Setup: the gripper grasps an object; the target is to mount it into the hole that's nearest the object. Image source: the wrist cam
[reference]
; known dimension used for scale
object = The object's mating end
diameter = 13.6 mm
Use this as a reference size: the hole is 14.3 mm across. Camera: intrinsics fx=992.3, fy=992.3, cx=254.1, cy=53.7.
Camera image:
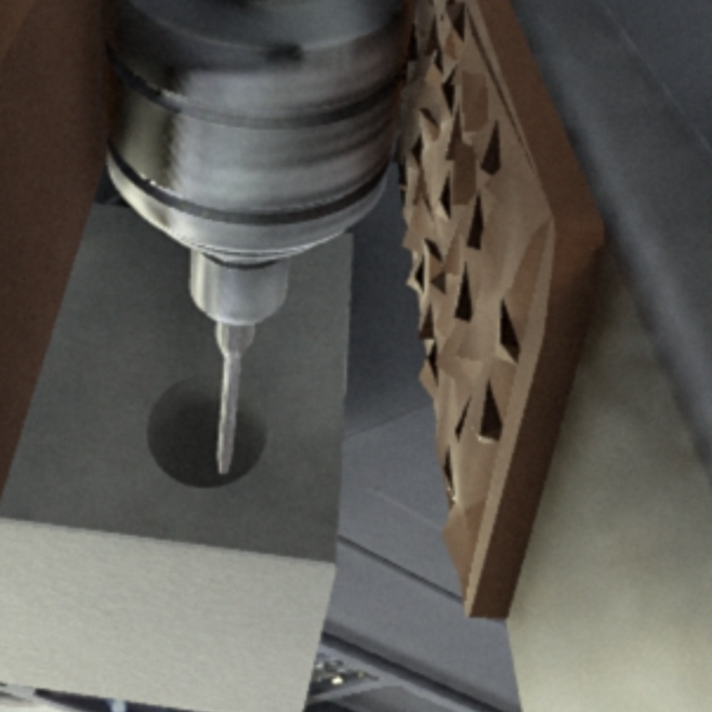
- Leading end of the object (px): [223, 471]
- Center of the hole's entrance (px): [207, 428]
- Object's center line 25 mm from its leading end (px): [237, 307]
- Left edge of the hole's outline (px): [146, 427]
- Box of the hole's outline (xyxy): [147, 374, 267, 488]
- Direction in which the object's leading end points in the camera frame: [-0.07, 0.86, 0.50]
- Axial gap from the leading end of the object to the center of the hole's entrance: 3.3 mm
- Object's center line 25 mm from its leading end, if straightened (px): [228, 349]
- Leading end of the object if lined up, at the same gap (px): [207, 414]
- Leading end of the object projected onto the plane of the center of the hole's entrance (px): [223, 485]
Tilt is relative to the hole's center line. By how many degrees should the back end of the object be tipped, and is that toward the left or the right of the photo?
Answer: 2°, toward the left.
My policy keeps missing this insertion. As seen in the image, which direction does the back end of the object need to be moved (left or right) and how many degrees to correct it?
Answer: Left, 2 degrees
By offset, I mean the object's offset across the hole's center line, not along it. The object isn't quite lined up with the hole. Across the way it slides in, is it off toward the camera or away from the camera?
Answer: toward
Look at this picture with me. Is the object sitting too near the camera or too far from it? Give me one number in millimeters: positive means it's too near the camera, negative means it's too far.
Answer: +6.8 mm
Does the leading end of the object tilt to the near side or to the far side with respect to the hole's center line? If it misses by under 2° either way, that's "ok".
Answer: Near side
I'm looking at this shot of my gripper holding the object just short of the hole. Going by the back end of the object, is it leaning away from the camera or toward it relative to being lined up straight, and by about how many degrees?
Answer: Away from the camera, 12°
